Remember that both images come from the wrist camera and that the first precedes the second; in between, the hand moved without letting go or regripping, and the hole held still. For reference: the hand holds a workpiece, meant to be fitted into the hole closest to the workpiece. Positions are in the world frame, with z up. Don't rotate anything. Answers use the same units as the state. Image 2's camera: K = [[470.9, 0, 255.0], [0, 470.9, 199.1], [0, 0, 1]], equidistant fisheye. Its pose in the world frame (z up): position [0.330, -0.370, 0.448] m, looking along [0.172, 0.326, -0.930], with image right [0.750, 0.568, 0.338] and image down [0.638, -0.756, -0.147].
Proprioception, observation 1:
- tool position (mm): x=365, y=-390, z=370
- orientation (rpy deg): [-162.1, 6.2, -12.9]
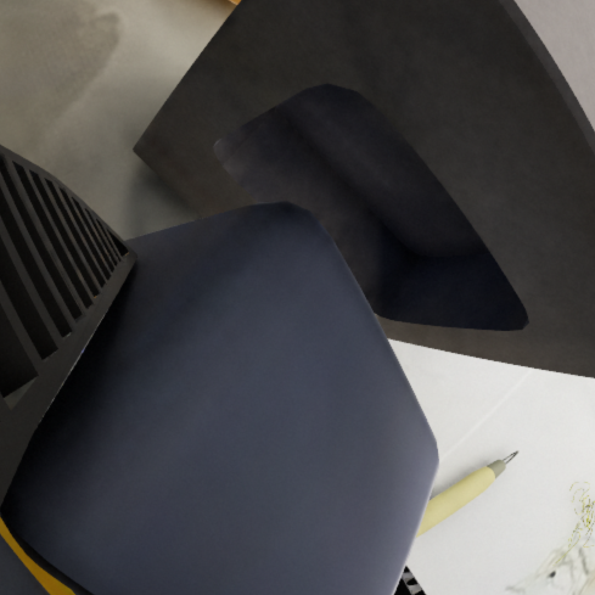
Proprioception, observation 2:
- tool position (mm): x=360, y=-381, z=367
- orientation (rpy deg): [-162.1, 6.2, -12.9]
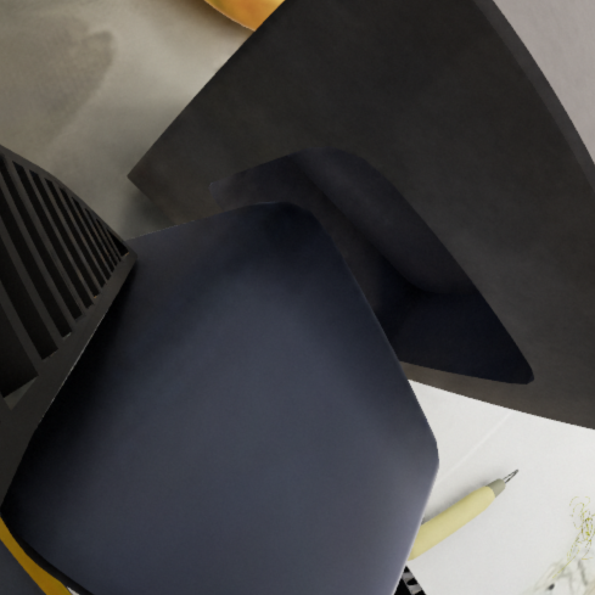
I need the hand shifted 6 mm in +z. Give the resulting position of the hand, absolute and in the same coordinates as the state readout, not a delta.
x=360, y=-381, z=373

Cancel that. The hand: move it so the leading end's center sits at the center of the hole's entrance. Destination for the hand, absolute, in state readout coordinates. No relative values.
x=367, y=-360, z=369

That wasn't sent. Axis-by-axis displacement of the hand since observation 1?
x=-5, y=9, z=-3

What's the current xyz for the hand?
x=360, y=-381, z=367
